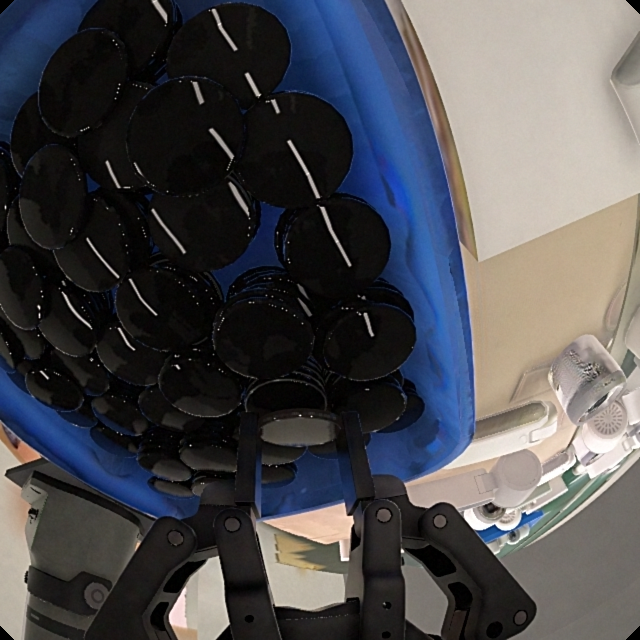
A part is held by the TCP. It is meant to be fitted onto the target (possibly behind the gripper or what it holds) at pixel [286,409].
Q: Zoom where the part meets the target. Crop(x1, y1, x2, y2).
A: crop(210, 320, 380, 490)
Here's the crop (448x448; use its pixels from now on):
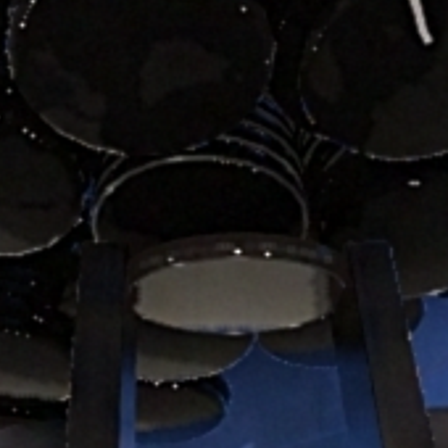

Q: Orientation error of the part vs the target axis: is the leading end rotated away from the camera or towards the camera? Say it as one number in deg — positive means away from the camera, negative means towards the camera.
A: -13

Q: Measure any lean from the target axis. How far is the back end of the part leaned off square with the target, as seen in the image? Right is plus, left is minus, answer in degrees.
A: -2°

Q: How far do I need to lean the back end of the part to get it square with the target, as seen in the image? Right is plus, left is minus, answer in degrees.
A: 2°

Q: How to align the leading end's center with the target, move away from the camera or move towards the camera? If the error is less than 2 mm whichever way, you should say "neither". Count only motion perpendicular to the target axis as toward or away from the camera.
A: neither

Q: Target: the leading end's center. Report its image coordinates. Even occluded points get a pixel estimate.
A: [236, 280]

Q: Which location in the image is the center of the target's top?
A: [200, 236]

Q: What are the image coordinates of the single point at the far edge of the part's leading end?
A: [237, 318]

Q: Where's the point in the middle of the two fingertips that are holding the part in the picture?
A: [235, 275]

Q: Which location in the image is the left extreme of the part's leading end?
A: [119, 281]

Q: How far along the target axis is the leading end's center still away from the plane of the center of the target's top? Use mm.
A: 10 mm

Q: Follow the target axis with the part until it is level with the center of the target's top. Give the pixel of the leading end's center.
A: [232, 233]
